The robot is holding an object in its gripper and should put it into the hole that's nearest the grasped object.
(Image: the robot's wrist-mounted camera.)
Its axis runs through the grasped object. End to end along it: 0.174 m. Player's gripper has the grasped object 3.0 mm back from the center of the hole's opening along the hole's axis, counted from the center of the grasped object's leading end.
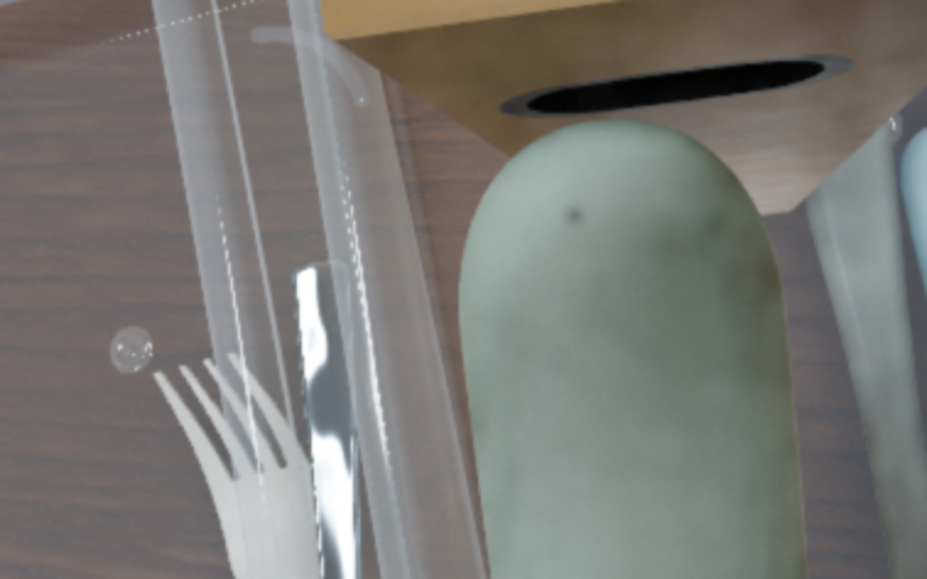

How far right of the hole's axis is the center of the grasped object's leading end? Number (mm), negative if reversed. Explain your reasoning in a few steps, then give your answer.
Leading end at (597, 121), hole at (673, 88)
Gap along the axis ≈ 3.0 mm
Pushed straight in, it lands at (593, 81)
Its miss has a component of 79.2 px left
Scale that way ≈ 13.33 px/mm
Offset = 79.2 / 13.33 = 5.9 mm
So: -5.9
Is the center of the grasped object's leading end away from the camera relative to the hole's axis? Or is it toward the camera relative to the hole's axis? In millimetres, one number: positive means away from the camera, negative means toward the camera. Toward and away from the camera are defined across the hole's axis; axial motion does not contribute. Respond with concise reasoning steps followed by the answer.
Leading end at (597, 121), hole at (673, 88)
Gap along the axis ≈ 3.0 mm
Pushed straight in, it lands at (593, 81)
Its miss has a component of 16.0 px toward the camera
Scale that way ≈ 3.49 px/mm
Offset = 16.0 / 3.49 = 4.6 mm
So: -4.6
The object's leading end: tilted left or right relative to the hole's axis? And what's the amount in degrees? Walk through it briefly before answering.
Leading end at (597, 121)
20 mm back along its center line: (628, 409)
If it were straight, that would be at (626, 409)
The difference has a component of 1.9 px right
At about 14.77 px/mm, that's 1.9 / 14.77 = 0.1 mm
Its tail end leans asin(0.1 / 20) = 0° that way
So: 0°
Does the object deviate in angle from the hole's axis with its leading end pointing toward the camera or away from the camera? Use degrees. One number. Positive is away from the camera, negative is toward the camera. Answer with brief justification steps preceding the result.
If it were straight, the object would be seen about 77° from end-on
It's seen about 77° from end-on
Its tail end leans 77 - 77 = 0°
So: 0
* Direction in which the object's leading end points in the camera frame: [-0.11, -0.98, 0.16]
